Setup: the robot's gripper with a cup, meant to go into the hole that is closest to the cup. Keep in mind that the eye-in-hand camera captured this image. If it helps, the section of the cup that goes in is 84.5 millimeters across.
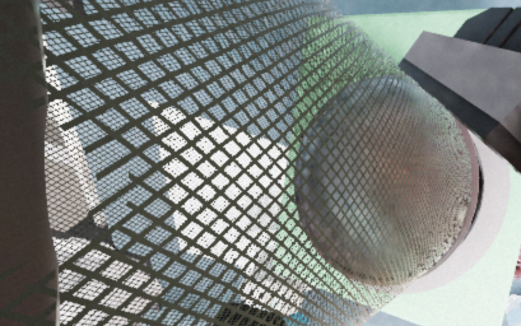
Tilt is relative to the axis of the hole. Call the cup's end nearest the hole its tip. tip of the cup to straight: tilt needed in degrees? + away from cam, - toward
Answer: +10°

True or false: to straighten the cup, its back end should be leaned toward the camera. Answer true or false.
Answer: true

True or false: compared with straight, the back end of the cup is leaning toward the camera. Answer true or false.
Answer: false
